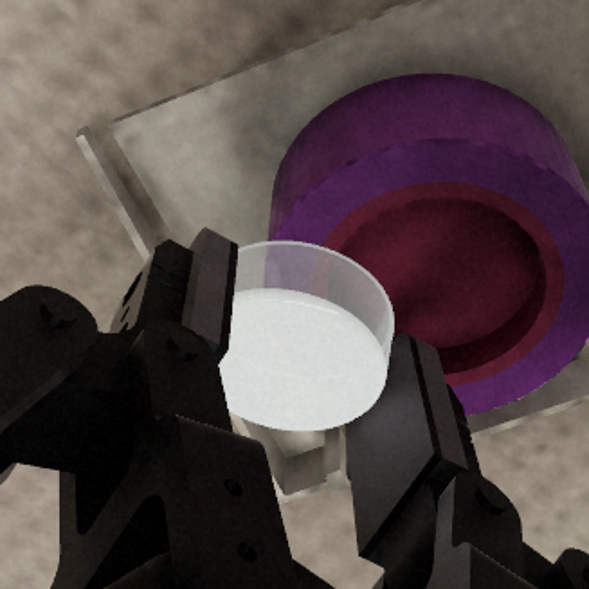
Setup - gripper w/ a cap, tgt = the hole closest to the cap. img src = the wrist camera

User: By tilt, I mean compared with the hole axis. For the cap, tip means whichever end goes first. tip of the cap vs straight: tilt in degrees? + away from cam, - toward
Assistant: -8°

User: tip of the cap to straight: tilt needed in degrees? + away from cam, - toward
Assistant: +8°

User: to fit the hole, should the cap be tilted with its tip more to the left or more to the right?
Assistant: left

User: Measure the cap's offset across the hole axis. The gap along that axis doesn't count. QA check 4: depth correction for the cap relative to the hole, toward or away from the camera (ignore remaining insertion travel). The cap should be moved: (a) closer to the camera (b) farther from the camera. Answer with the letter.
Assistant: b

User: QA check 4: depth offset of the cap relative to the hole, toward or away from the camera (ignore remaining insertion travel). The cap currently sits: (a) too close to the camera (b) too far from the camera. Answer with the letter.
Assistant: a

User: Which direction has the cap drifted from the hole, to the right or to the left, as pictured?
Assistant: It has drifted to the left.
